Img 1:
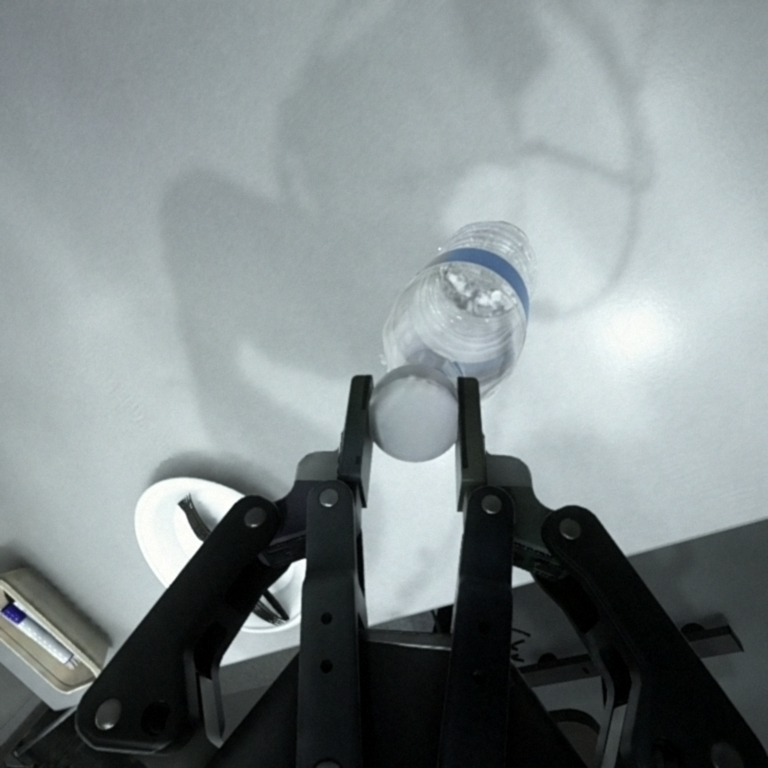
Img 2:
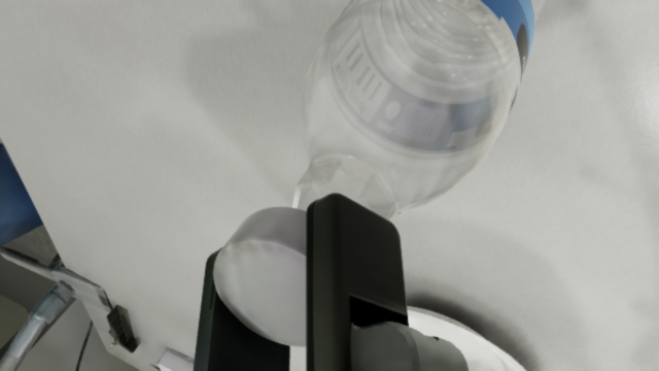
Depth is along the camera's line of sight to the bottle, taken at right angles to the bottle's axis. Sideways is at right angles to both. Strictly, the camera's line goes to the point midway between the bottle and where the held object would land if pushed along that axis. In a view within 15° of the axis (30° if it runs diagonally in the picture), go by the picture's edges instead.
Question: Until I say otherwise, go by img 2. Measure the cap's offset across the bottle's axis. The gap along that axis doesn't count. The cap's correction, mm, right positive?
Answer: 2.3 mm
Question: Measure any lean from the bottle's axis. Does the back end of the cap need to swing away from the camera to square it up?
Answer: Yes
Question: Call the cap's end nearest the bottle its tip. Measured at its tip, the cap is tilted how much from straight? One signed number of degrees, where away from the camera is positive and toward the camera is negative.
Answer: +13°
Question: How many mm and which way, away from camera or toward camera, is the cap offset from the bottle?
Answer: 1.1 mm toward the camera.
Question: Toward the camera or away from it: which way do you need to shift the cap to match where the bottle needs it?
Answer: Away
